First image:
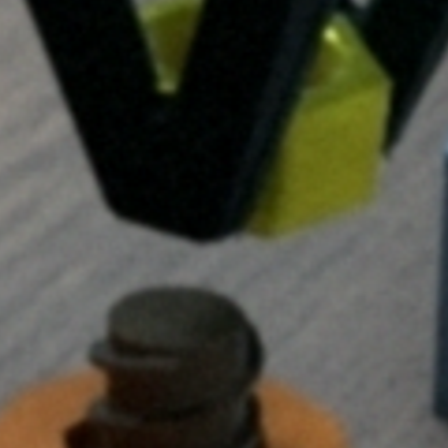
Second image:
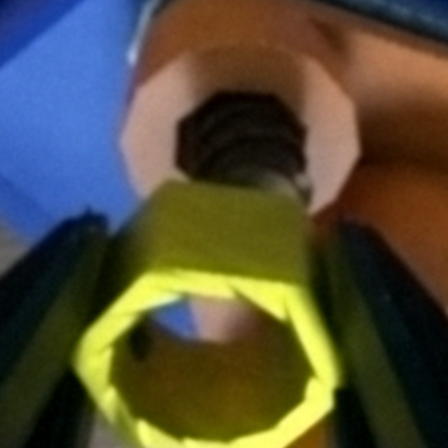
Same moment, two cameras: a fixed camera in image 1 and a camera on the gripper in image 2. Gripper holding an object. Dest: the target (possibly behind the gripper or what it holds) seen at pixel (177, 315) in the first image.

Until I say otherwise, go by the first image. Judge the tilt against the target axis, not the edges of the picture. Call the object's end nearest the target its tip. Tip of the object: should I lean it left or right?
Right.

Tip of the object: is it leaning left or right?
Left.

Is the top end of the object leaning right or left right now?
Right

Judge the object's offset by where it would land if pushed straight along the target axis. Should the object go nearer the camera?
Yes

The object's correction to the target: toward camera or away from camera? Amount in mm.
Toward camera, 3.3 mm.

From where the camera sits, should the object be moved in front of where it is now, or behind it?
in front

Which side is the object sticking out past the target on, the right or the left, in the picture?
right

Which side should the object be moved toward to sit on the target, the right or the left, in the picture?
left

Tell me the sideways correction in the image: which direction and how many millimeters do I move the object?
Left, 5.1 mm
